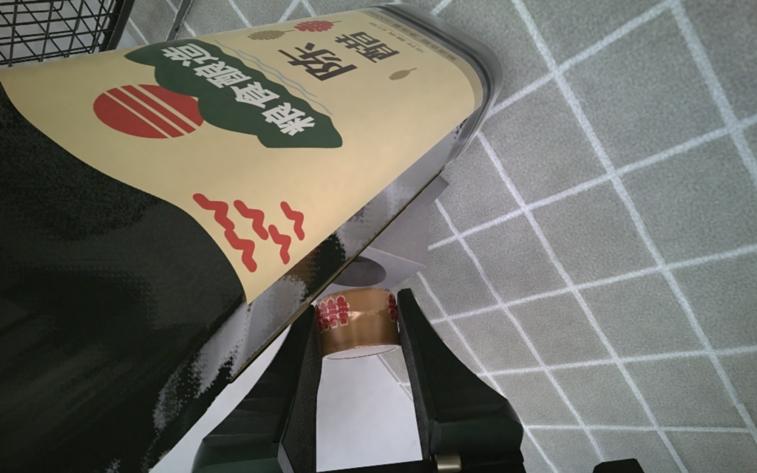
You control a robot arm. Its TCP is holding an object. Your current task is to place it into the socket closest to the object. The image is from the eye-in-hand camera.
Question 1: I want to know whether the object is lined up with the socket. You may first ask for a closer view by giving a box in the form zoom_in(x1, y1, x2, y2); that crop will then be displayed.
zoom_in(280, 180, 480, 380)
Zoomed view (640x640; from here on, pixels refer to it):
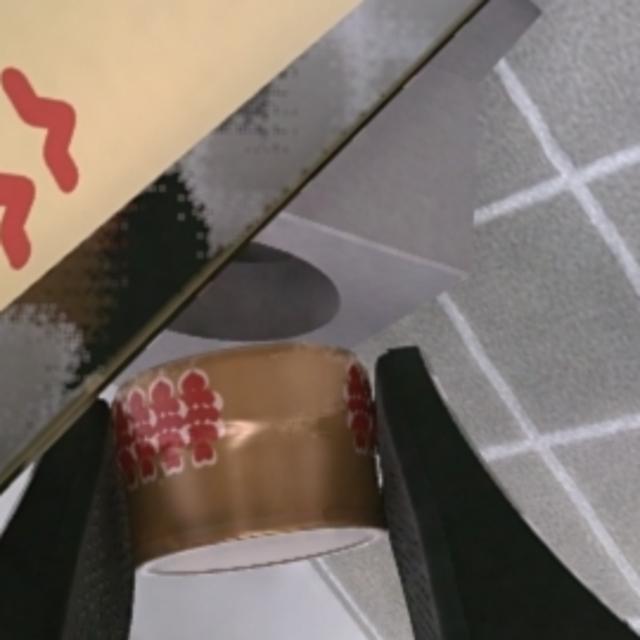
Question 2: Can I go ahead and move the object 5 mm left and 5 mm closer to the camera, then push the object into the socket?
Not yet. That move goes the wrong way. Tilt the object's tail end 15 degrees left and 5 degrees closer to the camera, pivoting on its leading end. Shift the object 5 mm left and 5 mm farther from the camera. Then push it straight in.
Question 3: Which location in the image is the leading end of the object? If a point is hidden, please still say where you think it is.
(239, 380)
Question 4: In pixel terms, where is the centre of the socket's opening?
(215, 291)
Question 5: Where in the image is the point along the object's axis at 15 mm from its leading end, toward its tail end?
(254, 495)
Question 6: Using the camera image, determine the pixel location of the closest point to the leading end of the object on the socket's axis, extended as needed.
(201, 389)
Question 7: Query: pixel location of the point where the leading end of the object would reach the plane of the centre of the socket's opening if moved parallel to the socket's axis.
(252, 280)
